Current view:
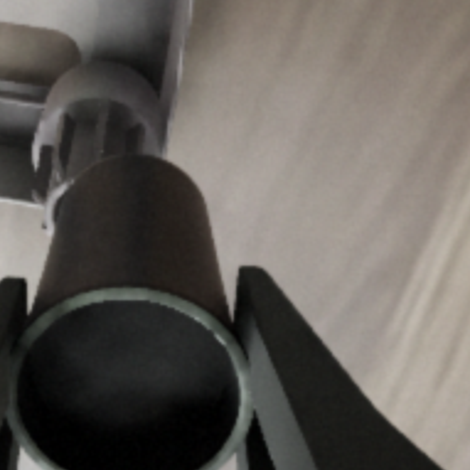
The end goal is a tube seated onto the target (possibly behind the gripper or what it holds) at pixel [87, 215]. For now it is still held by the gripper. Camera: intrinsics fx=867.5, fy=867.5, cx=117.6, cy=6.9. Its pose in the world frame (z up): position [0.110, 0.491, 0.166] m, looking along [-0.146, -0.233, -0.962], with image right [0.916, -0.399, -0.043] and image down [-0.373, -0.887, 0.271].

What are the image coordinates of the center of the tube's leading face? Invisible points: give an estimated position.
(134,216)
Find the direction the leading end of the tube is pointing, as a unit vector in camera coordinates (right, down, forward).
[0.03, -0.27, 0.96]
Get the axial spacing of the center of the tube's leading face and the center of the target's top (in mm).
5 mm
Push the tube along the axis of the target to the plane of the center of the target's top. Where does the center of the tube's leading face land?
(134,201)
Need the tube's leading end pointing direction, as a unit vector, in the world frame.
[-0.01, 0.00, -1.00]
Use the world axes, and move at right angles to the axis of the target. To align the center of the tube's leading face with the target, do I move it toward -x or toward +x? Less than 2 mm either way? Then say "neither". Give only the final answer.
-x
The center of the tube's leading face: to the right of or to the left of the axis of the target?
right
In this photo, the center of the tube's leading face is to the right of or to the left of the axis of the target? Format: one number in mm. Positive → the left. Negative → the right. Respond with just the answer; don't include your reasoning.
-7
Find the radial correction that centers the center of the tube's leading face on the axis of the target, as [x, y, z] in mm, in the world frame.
[-8.1, 0.6, 0.0]
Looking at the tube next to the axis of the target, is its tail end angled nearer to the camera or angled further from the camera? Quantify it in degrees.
0 degrees
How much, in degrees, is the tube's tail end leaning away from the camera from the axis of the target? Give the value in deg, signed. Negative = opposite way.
0
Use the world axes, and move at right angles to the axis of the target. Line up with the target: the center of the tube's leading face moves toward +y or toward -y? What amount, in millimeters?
+y, 1 mm
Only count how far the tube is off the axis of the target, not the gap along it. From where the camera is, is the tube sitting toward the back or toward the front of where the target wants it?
front
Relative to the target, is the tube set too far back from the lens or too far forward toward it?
Too far forward toward the lens, 3 mm.
